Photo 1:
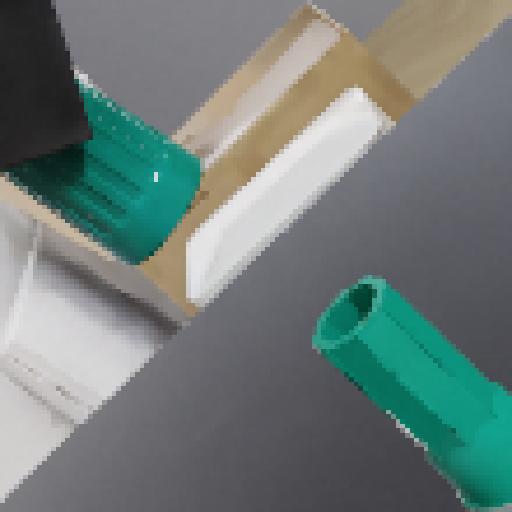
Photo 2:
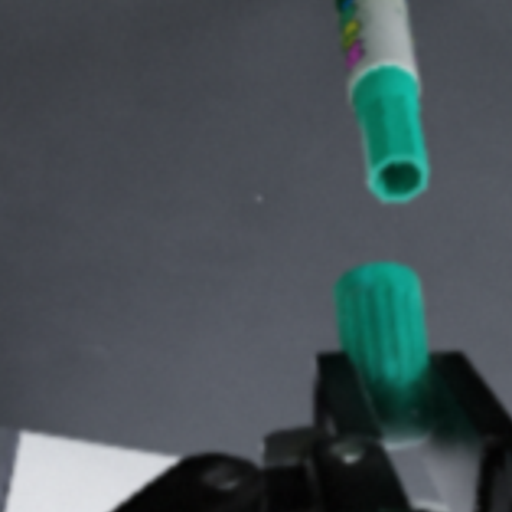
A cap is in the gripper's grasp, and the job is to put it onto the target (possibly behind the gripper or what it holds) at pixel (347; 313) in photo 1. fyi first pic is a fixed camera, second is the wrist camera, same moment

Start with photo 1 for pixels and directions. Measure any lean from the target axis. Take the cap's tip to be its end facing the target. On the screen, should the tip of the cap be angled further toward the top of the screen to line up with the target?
No
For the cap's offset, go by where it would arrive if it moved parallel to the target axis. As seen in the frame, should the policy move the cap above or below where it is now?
Above
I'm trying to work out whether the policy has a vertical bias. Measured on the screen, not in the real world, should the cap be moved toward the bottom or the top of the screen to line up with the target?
Top
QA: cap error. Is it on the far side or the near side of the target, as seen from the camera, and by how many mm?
Far side, 5.8 mm
